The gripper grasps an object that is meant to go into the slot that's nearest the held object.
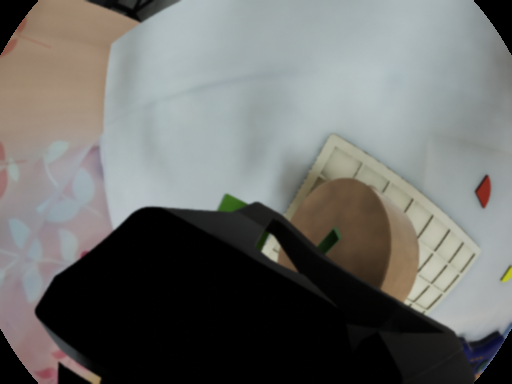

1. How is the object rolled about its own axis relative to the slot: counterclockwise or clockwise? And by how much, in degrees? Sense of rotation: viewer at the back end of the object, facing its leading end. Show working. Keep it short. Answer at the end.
Across its leading end, its midline runs from (250, 267) to (275, 218)
Matched to the slot, that would run from (248, 258) to (279, 224)
So it's rolled about 31° counterclockwise
Answer: counterclockwise, 31°
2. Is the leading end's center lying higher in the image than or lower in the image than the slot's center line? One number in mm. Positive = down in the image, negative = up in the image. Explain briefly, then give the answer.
Leading end at (262, 243), slot at (318, 252)
Gap along the axis ≈ 32.0 mm
Pushed straight in, it lands at (316, 257)
Its miss has a component of 5.0 px down in the image
Scale that way ≈ 1.92 px/mm
Offset = 5.0 / 1.92 = 2.6 mm
Answer: +2.6
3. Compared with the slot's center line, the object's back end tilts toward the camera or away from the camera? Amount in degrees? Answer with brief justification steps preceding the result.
If it were straight, the object would be seen about 65° from end-on
It's seen about 64° from end-on
Its back end leans 65 - 64 = 1° toward the camera, so its leading end points away from the camera
Answer: toward, 1°
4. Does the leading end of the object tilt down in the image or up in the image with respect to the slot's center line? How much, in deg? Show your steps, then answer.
Leading end at (262, 243)
10 mm back along its center line: (243, 234)
If it were straight, that would be at (242, 237)
The difference has a component of 2.7 px up in the image
At about 2.33 px/mm, that's 2.7 / 2.33 = 1.2 mm
Its back end leans asin(1.2 / 10) = 7° that way, so its leading end points down in the image
Answer: down, 7°
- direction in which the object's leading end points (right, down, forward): [0.84, 0.45, 0.30]
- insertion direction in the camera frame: [0.88, 0.35, 0.31]
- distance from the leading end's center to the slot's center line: 2.7 mm
